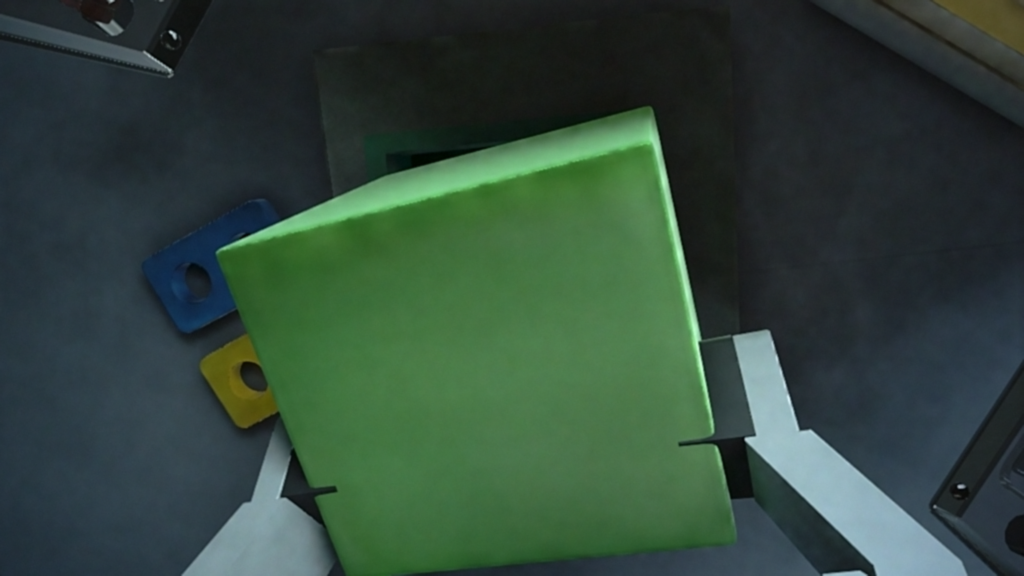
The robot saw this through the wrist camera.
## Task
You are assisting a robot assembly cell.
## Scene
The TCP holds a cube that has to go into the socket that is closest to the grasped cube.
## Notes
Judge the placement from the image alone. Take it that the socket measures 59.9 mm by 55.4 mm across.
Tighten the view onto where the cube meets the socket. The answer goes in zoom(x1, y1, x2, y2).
zoom(200, 26, 750, 576)
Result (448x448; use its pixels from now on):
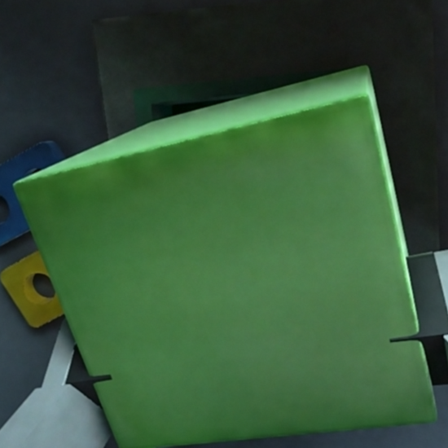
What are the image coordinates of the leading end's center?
(279, 195)
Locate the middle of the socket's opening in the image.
(260, 188)
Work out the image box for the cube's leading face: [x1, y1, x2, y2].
[148, 63, 410, 301]
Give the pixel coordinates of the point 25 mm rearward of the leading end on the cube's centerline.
(262, 227)
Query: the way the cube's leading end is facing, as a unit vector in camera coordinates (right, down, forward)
[0.19, -0.32, 0.93]
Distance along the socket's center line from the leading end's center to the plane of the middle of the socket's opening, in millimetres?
Can't tell exactly from nearly end-on: probably 13 to 31 mm. A look from the side would settle it.
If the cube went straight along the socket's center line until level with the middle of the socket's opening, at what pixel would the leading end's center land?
(280, 186)
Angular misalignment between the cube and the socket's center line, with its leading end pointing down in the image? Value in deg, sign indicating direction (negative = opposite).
-8.2
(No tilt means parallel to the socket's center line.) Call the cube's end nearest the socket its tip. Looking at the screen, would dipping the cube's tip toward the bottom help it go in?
Yes
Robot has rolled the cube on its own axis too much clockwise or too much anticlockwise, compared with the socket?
anticlockwise
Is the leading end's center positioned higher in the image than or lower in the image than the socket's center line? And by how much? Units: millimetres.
0.5 mm higher
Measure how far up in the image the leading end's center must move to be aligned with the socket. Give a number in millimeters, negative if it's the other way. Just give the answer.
-0.5
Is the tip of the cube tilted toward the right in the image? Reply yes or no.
yes
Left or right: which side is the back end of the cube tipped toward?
Left
